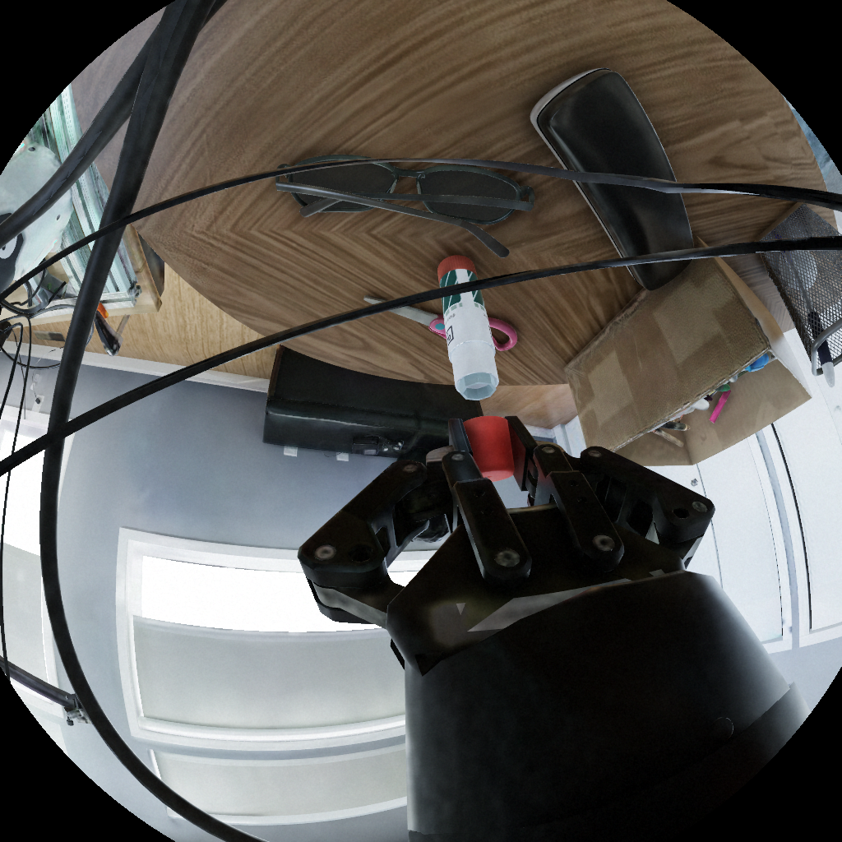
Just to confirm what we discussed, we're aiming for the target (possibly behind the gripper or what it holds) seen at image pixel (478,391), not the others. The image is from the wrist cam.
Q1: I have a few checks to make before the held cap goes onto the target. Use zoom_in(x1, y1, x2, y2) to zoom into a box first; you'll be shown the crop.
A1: zoom_in(430, 370, 580, 520)
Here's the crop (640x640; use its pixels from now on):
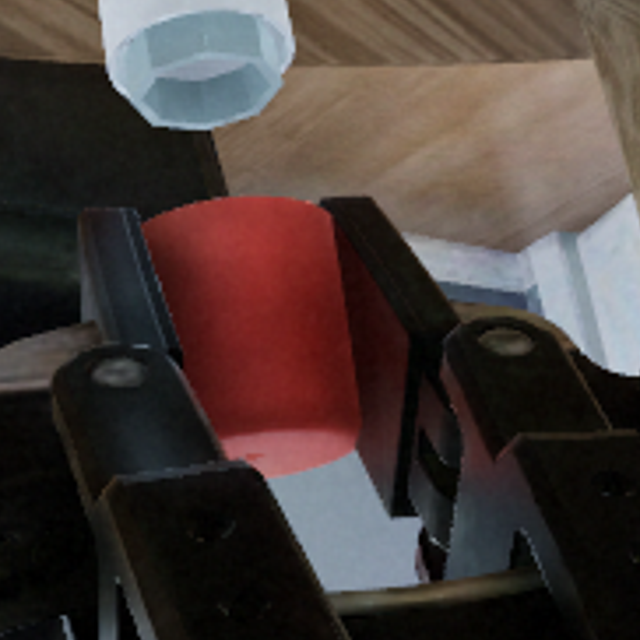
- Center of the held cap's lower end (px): (227, 242)
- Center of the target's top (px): (206, 92)
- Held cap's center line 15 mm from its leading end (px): (242, 361)
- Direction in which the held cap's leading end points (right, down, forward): [-0.05, -0.91, 0.41]
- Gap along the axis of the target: 18.4 mm
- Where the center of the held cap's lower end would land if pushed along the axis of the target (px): (207, 108)

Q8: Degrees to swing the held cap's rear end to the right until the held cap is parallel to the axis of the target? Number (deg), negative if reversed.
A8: 0

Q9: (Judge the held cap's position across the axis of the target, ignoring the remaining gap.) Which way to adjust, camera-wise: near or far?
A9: Near.

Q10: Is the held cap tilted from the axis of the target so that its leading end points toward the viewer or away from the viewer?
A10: Toward
